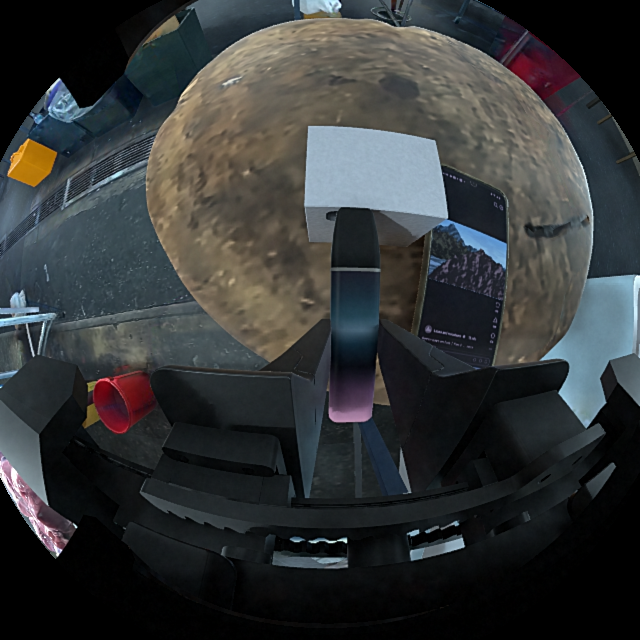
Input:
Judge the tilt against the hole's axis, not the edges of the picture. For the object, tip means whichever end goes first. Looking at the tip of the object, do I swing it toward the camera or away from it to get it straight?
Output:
Away
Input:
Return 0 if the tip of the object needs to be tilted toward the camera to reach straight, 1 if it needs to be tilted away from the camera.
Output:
1
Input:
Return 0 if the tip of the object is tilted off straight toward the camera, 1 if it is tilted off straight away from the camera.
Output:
0
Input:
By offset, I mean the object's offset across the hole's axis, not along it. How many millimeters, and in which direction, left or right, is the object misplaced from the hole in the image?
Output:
3 mm, right
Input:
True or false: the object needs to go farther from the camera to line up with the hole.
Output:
True
